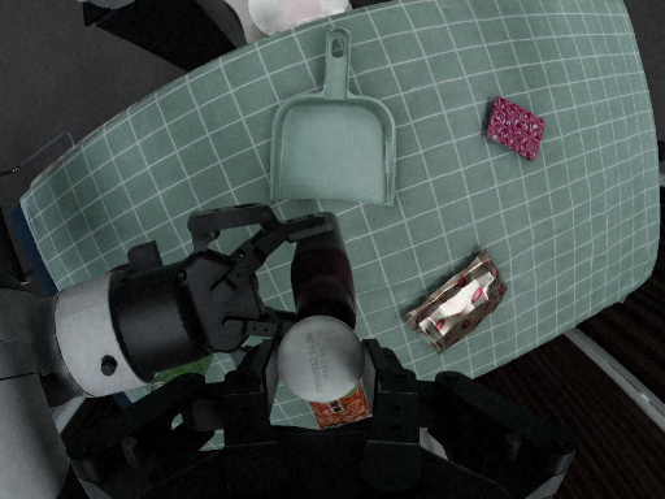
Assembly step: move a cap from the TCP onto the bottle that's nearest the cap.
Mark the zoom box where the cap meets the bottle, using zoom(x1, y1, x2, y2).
zoom(230, 260, 410, 440)
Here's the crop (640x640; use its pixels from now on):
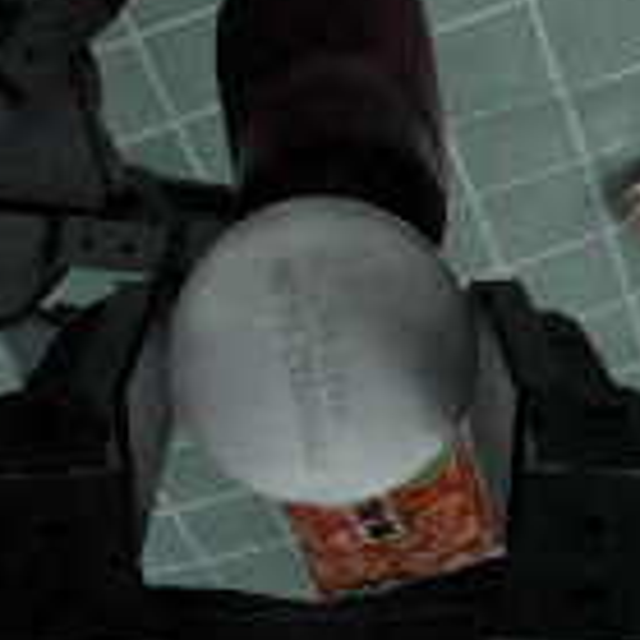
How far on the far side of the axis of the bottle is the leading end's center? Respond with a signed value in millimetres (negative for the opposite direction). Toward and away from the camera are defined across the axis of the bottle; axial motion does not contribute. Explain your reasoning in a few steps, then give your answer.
Leading end at (322, 339), bottle at (339, 223)
Gap along the axis ≈ 26.6 mm
Pushed straight on, it lands at (319, 240)
Its miss has a component of 16.4 px farther from the camera
Scale that way ≈ 5.17 px/mm
Offset = 16.4 / 5.17 = 3.2 mm
Answer: 3.2
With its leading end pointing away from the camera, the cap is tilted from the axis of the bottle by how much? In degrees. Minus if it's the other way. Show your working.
If it were straight, the cap would be seen about 38° from end-on
It's seen about 10° from end-on
Its tail end leans 38 - 10 = 28° closer to the camera, so its leading end points farther from the camera
Answer: 28
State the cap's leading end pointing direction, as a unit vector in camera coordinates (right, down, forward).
[-0.03, 0.16, 0.99]
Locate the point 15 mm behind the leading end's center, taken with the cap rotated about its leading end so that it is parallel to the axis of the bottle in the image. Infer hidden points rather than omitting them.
(325, 408)
